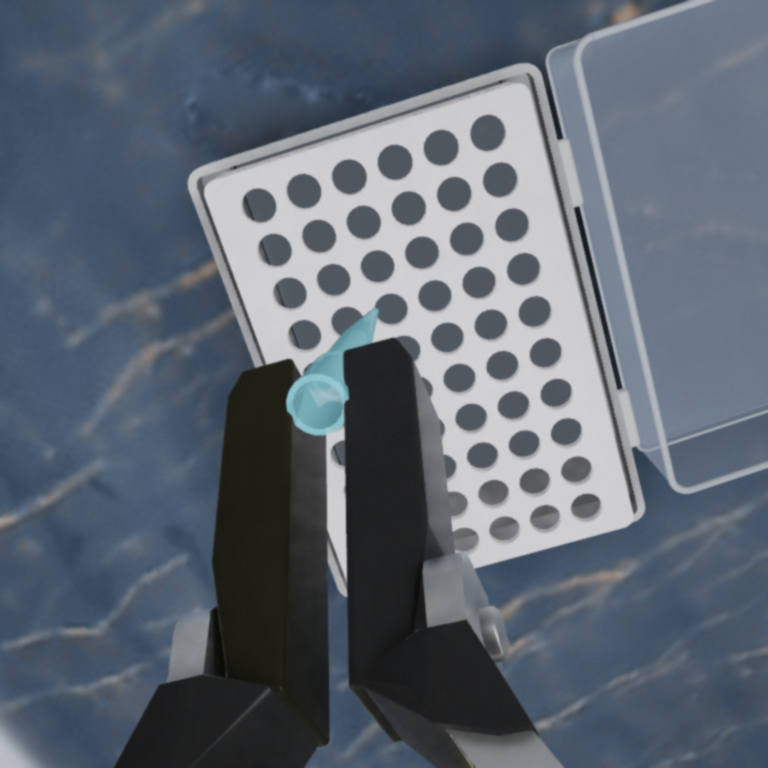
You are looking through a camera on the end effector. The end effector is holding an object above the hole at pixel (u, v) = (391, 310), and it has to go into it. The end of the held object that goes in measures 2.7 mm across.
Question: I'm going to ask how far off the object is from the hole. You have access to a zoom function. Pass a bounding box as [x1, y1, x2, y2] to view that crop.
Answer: [300, 260, 430, 390]
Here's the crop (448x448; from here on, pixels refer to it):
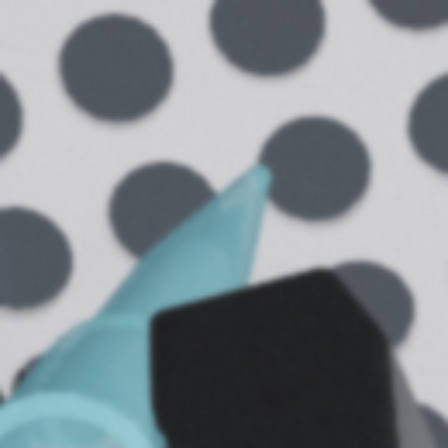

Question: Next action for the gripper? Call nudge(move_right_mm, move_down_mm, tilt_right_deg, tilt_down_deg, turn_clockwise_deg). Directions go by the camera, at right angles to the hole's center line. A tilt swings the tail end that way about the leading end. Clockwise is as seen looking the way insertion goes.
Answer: nudge(3.7, 2.8, 7, 3, 0)

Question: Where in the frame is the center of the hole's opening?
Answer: (314,173)

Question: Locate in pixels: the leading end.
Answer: (258,177)

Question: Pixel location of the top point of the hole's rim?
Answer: (314,116)

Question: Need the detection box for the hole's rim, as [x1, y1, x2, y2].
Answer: [256, 116, 371, 228]

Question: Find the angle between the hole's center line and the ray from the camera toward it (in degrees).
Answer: 14°

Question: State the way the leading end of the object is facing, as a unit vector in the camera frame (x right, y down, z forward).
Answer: [0.11, -0.27, 0.96]

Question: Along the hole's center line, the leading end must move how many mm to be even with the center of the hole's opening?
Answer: Hard to tell from nearly end-on: about 4 to 26 mm. A look from the side would settle it.

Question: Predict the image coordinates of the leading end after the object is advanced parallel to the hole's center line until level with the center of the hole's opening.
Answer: (259,132)
